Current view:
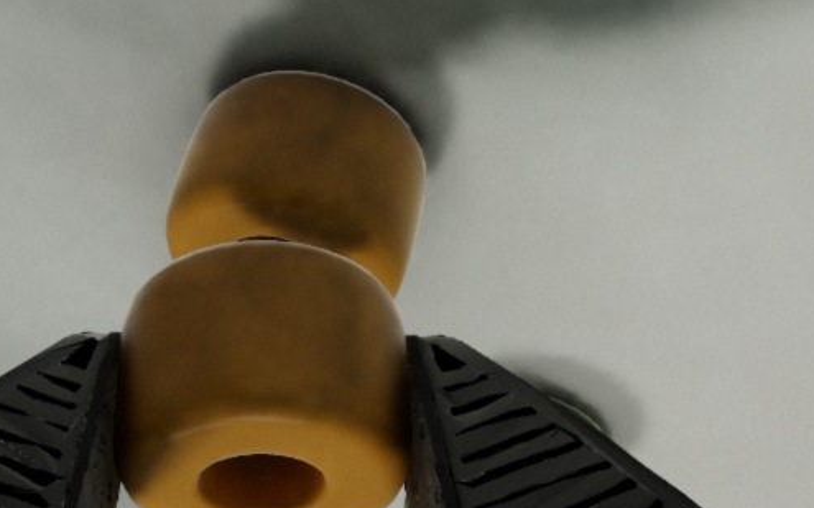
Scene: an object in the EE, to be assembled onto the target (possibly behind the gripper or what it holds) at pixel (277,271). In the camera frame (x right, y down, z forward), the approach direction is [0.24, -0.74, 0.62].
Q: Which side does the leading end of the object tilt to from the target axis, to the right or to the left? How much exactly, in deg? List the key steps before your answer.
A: Leading end at (263, 312)
10 mm back along its center line: (262, 400)
If it were straight, that would be at (238, 397)
The difference has a component of 24.2 px to the right
At about 10.51 px/mm, that's 24.2 / 10.51 = 2.3 mm
Its rear end leans asin(2.3 / 10) = 13° that way, so its leading end points to the left
Answer: 13° left

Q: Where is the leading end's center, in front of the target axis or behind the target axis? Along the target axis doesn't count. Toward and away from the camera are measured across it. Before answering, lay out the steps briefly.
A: Leading end at (263, 312), target at (277, 271)
Gap along the axis ≈ 13.6 mm
Pushed straight on, it lands at (295, 207)
Its miss has a component of 66.1 px toward the viewer
Scale that way ≈ 5.42 px/mm
Offset = 66.1 / 5.42 = 12.2 mm
Answer: In front
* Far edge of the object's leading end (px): (244, 382)
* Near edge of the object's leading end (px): (286, 233)
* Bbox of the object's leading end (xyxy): [130, 232, 397, 383]
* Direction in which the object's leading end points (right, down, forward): [0.01, -0.77, 0.64]
